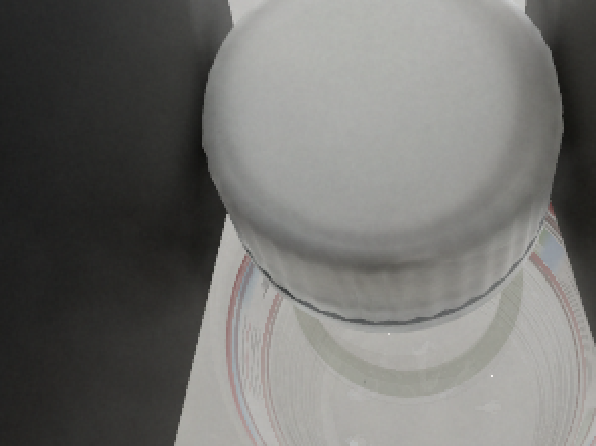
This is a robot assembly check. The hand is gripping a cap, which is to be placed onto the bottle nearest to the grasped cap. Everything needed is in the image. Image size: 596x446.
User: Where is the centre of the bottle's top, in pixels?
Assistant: x=403, y=270

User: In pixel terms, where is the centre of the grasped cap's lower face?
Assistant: x=386, y=172

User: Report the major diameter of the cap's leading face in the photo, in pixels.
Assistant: 319 px

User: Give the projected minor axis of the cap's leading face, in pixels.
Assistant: 293 px

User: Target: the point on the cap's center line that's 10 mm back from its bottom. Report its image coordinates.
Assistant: x=380, y=120

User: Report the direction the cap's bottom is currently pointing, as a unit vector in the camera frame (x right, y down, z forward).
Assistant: [0.13, 0.54, 0.83]

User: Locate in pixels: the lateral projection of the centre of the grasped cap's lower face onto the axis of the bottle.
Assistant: x=389, y=173

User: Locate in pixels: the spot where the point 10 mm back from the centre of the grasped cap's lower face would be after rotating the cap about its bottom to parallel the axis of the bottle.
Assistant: x=380, y=132

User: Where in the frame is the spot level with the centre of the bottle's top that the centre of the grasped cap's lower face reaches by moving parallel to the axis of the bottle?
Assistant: x=401, y=270

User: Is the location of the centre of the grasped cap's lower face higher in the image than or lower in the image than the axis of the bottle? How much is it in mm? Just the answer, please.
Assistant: 0 mm

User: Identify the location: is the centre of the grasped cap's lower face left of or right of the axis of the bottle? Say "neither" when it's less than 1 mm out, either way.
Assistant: neither

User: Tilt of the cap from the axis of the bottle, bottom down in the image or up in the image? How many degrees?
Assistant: down, 6°
